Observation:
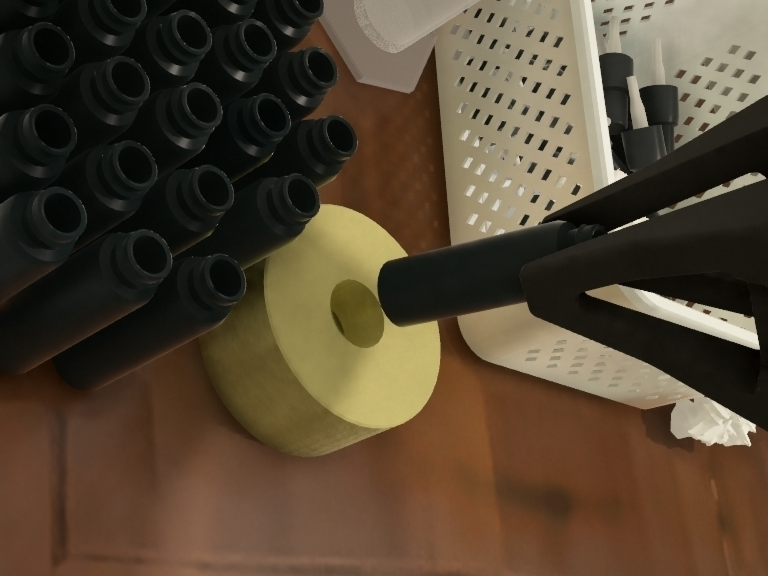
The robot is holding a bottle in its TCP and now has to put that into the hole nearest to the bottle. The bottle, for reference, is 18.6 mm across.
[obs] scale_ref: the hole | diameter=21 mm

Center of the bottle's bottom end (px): (395, 294)
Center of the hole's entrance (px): (357, 313)
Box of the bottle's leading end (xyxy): [375, 260, 415, 328]
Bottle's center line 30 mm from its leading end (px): (488, 273)
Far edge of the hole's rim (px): (379, 303)
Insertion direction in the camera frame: [-0.68, 0.34, 0.65]
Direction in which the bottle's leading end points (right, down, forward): [-0.81, 0.18, 0.56]

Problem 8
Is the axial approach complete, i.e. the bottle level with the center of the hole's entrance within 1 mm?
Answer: No
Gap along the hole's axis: 26 mm
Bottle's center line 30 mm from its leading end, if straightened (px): (474, 255)
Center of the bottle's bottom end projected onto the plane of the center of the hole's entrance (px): (333, 324)
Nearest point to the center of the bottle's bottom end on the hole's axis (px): (419, 283)

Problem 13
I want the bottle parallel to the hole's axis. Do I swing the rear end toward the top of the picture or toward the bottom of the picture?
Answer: Up

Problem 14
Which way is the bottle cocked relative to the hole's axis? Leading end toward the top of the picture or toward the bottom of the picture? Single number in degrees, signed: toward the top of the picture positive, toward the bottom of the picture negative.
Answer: 11.2

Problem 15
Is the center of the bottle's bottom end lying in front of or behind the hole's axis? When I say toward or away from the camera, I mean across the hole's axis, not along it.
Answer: In front

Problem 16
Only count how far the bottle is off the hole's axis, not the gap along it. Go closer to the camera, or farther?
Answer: Farther.

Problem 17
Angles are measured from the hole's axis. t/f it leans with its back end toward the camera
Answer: false

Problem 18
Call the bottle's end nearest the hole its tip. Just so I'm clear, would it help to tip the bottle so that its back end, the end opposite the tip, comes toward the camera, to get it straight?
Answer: Yes
